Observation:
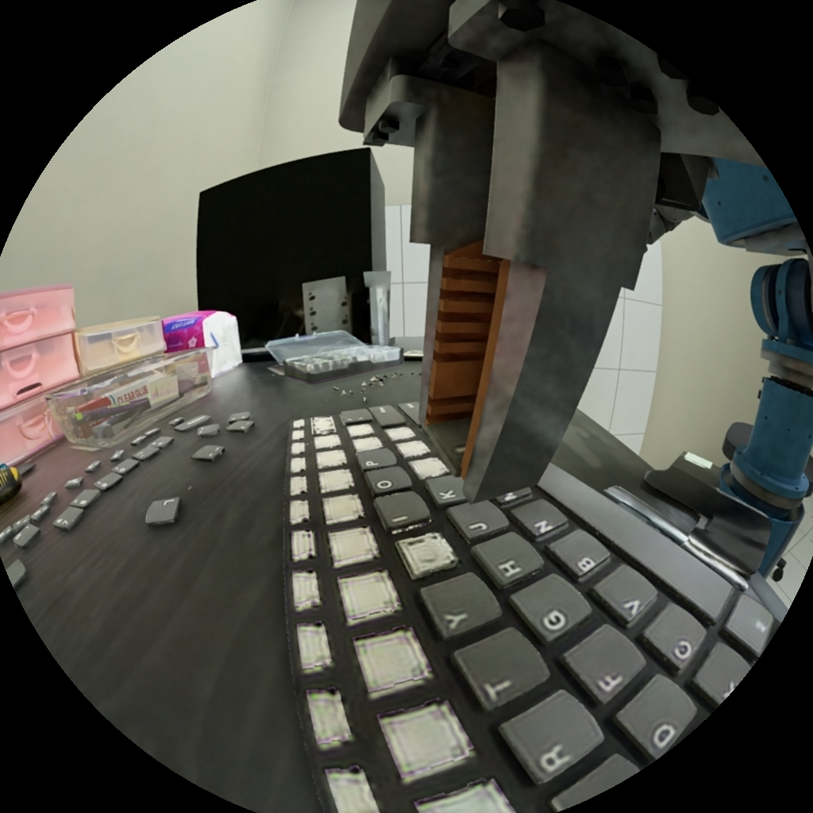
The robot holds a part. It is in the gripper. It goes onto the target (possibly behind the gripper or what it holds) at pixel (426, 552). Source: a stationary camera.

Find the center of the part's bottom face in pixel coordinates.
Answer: [471, 445]
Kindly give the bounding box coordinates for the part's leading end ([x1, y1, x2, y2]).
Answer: [425, 419, 520, 478]
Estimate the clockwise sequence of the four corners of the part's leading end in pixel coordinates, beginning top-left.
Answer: [425, 429], [484, 419], [520, 461], [454, 478]
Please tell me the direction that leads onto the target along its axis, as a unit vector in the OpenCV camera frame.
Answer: [0.03, 0.95, 0.31]
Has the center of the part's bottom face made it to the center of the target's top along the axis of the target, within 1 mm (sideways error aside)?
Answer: no
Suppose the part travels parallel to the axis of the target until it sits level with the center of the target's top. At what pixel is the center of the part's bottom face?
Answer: [461, 555]
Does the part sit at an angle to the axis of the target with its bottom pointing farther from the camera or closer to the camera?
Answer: farther
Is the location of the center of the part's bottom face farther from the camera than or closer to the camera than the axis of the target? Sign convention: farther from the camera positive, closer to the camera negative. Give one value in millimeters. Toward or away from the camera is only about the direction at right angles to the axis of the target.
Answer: -1
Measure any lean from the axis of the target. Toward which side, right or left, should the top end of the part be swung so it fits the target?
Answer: left
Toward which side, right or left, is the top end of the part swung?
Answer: right
